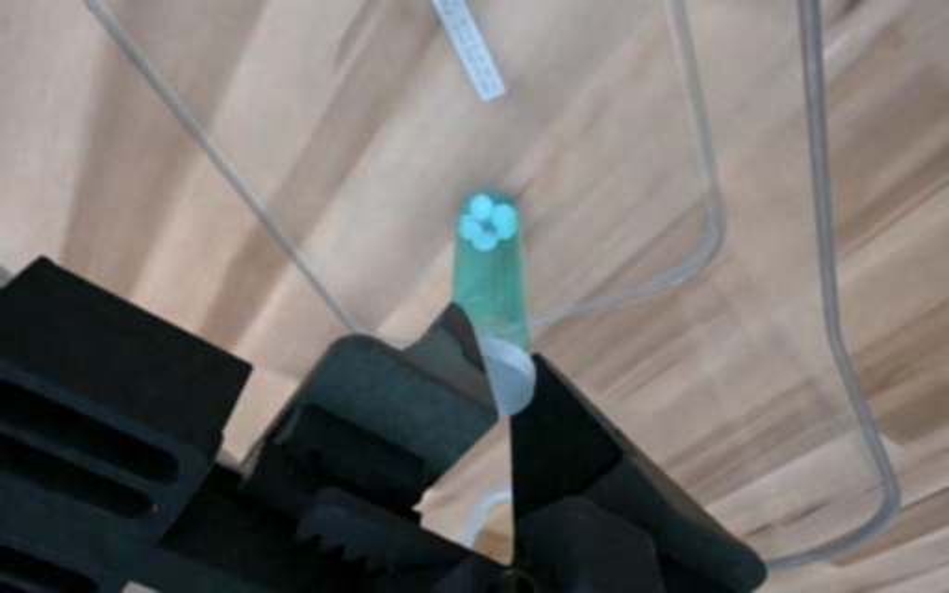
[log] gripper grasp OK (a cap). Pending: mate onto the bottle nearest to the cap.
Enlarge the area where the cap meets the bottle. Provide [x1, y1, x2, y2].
[380, 230, 570, 420]
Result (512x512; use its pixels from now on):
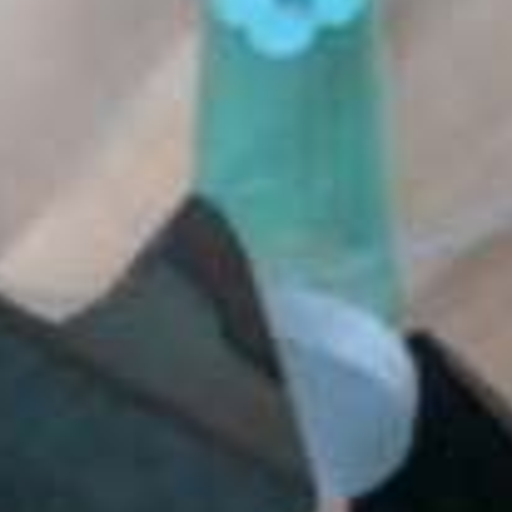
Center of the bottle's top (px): (292, 308)
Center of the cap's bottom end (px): (286, 373)
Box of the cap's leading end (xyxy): [158, 283, 418, 455]
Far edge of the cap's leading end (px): (287, 454)
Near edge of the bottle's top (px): (292, 229)
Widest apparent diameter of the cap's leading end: 262 px
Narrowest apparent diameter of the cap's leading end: 168 px
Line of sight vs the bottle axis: 48 degrees
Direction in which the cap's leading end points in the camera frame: [0.15, -0.68, 0.72]
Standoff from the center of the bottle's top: 6.6 mm
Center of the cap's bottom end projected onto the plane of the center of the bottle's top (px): (286, 324)
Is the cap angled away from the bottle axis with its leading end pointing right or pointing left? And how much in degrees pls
8 degrees right
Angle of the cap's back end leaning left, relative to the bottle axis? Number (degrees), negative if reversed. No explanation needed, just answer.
8
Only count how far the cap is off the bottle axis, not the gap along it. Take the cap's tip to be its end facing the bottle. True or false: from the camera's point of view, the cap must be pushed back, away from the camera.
False
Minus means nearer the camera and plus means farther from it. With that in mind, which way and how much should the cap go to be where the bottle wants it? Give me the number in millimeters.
-2.5 mm
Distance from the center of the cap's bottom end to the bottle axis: 2.5 mm
